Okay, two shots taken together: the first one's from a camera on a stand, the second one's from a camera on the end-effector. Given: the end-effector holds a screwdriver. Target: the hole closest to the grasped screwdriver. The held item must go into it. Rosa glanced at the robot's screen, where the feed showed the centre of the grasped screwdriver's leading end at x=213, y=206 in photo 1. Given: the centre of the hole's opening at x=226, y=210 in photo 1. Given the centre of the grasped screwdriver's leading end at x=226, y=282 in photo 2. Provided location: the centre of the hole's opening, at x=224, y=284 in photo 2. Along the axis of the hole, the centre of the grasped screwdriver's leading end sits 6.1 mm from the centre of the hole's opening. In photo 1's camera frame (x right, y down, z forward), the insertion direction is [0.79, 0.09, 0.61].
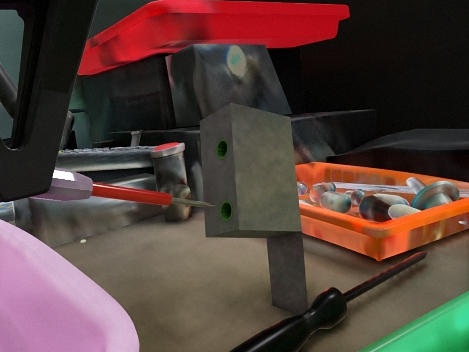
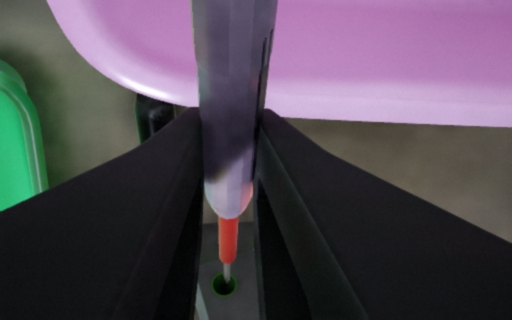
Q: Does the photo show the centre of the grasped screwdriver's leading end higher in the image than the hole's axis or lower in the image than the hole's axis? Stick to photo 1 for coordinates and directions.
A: Higher
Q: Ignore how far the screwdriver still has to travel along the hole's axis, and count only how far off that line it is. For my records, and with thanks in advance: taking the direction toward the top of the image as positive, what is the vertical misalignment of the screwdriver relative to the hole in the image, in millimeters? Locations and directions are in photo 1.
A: +1.7 mm
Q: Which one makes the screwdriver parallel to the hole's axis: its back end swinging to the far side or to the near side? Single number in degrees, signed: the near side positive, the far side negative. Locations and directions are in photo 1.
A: -1.4
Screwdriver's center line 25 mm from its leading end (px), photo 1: x=162, y=198
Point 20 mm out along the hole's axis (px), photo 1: x=186, y=208
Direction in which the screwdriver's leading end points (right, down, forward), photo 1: [0.77, 0.15, 0.62]
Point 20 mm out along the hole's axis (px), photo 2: x=225, y=258
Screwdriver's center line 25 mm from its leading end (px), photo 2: x=227, y=252
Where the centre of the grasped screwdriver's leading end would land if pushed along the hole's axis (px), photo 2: x=226, y=289
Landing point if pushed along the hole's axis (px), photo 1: x=225, y=206
